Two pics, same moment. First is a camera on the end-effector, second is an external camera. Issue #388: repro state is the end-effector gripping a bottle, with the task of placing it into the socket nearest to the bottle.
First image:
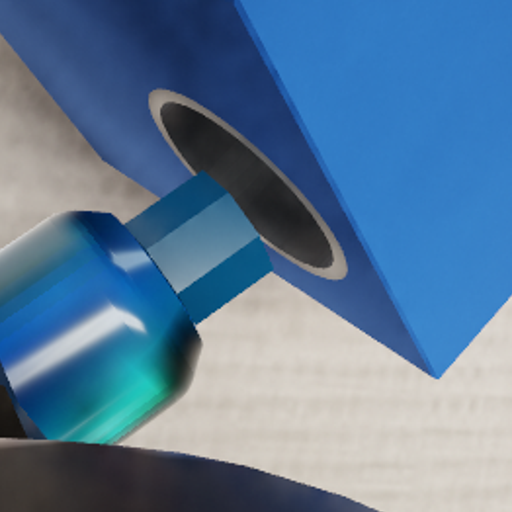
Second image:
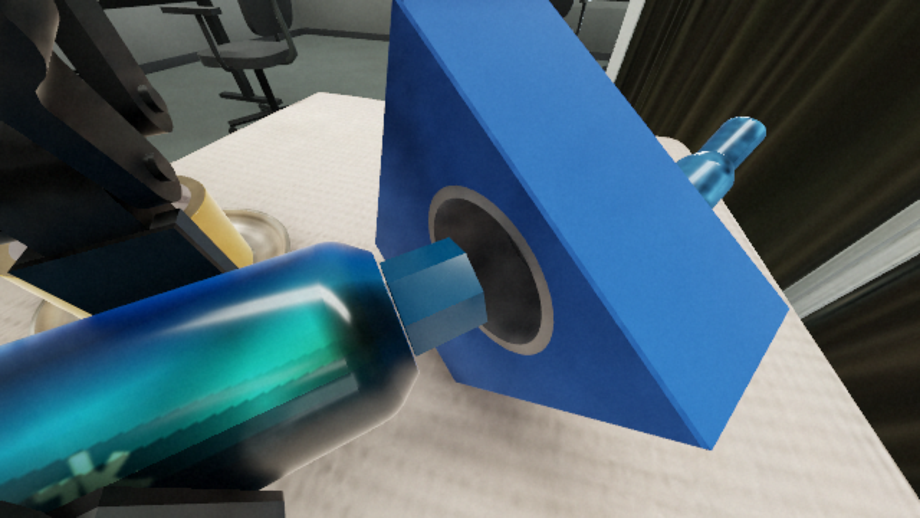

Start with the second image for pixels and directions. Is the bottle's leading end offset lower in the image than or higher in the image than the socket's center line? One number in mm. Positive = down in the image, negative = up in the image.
0
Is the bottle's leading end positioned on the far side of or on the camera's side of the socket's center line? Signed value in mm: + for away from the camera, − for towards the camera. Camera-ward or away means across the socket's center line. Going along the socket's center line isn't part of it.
-5
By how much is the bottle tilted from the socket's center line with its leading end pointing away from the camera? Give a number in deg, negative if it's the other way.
-8
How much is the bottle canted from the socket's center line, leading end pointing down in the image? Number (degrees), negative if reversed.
+7
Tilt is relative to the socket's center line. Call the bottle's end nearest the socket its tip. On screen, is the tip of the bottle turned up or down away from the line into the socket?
down
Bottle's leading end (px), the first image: (234, 223)
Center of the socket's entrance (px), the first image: (243, 188)
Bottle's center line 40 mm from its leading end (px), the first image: (52, 352)
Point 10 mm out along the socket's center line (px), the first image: (207, 225)
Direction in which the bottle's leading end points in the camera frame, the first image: [0.81, -0.57, 0.14]
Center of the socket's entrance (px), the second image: (478, 274)
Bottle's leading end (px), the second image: (464, 281)
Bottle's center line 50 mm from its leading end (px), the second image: (237, 377)
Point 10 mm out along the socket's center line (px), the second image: (448, 292)
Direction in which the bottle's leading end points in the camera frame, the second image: [0.89, -0.35, 0.29]
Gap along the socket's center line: 7 mm
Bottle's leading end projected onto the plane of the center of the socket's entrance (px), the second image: (484, 269)
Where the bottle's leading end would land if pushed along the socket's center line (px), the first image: (259, 196)
